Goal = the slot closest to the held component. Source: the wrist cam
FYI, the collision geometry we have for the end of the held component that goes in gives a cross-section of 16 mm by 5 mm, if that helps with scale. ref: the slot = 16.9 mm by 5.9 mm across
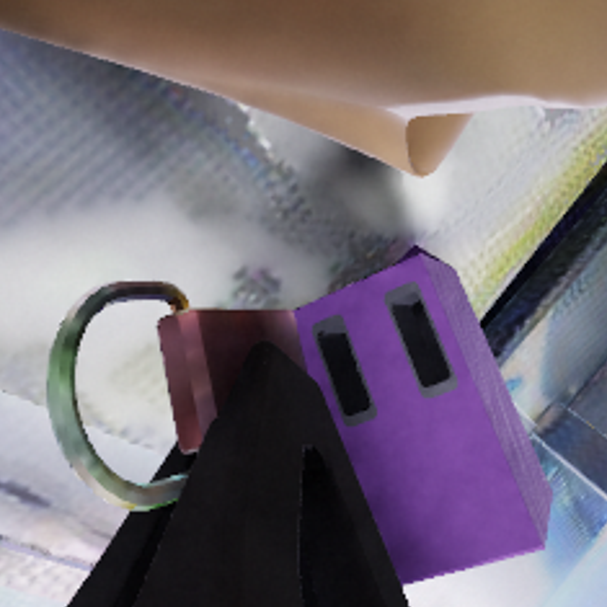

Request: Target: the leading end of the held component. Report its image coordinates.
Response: x=293, y=360

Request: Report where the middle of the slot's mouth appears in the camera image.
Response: x=343, y=369

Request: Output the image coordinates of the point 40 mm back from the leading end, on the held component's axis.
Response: x=108, y=394

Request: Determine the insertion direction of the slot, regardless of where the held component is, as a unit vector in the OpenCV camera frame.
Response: [0.39, 0.13, 0.91]

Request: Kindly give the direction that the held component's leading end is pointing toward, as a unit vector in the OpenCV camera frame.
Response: [0.39, 0.10, 0.92]

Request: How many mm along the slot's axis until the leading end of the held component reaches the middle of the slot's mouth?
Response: 21.3 mm

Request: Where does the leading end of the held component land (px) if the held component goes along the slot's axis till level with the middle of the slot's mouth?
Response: x=342, y=353

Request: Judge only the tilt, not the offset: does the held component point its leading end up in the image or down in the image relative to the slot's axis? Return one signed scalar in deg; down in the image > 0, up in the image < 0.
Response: -1

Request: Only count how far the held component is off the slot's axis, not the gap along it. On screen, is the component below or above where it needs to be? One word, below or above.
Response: above

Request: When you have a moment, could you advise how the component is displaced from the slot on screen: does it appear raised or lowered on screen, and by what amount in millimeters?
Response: Raised, 3.0 mm

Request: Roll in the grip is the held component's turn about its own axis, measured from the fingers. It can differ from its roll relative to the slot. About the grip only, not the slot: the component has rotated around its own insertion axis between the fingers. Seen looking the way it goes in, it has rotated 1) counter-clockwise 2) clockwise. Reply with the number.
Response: 2

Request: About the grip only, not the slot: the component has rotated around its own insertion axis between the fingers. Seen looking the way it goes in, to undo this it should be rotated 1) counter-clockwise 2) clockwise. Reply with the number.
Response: 1
